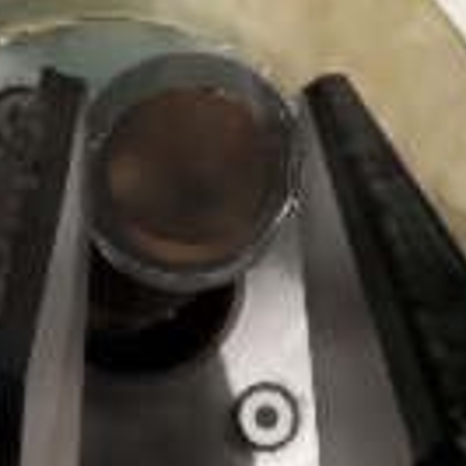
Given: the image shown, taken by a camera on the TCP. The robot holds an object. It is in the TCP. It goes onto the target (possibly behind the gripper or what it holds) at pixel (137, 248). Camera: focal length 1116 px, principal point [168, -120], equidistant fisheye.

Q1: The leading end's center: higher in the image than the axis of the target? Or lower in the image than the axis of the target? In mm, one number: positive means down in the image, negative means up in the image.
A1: -6.3
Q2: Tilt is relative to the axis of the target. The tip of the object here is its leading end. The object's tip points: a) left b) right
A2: b
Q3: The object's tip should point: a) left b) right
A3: a
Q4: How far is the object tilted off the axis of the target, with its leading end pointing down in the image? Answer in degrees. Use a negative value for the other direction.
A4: -4
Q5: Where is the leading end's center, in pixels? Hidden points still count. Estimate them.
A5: [185, 189]
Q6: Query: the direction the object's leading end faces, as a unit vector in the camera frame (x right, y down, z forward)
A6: [-0.01, 0.45, 0.89]
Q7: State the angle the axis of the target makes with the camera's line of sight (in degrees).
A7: 19
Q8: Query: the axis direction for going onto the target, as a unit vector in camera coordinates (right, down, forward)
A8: [-0.29, 0.49, 0.82]
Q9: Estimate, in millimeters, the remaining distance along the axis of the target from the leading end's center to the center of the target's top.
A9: 5.4 mm
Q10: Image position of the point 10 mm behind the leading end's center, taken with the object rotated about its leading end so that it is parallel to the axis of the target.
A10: [212, 167]
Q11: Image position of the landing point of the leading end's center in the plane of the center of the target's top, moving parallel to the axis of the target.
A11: [171, 200]
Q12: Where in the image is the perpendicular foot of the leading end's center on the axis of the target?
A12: [149, 239]
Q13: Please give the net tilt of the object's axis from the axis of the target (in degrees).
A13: 17
